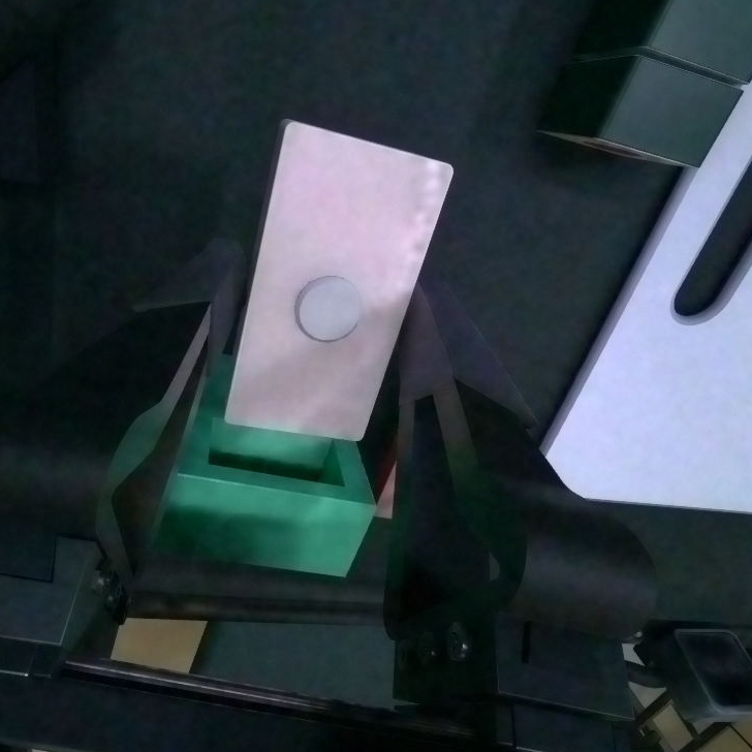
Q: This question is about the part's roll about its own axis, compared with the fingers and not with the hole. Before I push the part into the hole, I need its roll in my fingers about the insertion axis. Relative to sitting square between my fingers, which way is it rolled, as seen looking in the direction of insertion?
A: Counterclockwise
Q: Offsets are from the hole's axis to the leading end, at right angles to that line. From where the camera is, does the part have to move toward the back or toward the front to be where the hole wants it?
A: back
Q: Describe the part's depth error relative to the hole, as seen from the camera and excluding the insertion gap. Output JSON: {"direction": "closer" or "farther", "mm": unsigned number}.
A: {"direction": "closer", "mm": 10.8}
